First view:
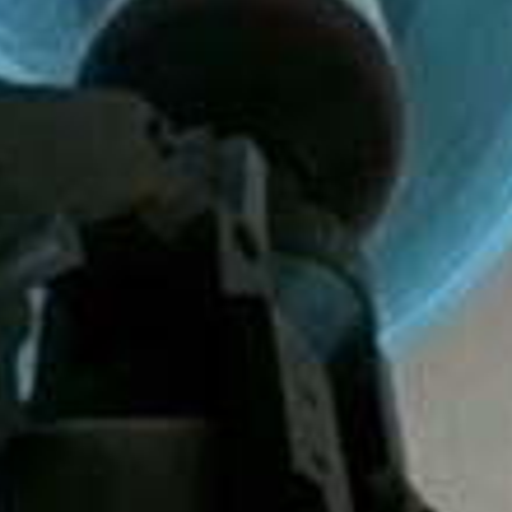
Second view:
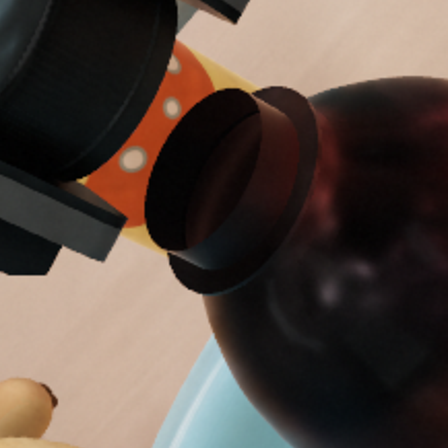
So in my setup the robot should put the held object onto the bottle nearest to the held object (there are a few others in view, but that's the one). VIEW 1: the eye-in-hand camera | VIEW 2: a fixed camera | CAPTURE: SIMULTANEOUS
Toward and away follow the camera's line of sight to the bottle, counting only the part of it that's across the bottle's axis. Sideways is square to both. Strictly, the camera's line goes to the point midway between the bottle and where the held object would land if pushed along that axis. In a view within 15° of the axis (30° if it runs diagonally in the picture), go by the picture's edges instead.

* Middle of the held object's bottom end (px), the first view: (268, 292)
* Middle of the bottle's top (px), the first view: (231, 216)
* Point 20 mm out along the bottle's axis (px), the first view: (225, 270)
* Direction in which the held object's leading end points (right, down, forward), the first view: [-0.02, -0.35, 0.94]
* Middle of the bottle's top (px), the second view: (237, 188)
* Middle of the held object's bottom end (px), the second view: (105, 78)
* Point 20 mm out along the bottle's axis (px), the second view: (126, 130)
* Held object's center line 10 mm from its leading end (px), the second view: (44, 44)
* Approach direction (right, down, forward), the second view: [0.71, 0.34, 0.62]
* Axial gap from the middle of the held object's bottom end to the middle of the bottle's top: 24 mm
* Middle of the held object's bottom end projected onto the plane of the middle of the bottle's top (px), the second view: (238, 149)
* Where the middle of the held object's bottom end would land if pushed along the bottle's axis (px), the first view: (270, 225)
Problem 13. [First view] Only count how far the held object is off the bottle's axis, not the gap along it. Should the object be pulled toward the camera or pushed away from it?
pulled
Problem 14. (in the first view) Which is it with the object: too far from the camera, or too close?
Too far from the camera, 1 mm.
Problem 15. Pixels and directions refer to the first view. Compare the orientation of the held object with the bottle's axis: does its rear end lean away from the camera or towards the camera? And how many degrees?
1 degree towards
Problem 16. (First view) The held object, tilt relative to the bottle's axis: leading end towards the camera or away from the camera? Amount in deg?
1 degree away
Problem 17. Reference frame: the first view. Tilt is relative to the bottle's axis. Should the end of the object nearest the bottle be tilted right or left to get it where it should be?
right
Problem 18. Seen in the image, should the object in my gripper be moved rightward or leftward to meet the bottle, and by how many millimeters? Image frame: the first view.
Leftward, 7 mm
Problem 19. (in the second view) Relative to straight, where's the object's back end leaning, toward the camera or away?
It's leaning away from the camera.
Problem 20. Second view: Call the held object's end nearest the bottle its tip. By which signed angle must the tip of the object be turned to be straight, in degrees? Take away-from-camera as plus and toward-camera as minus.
+2°
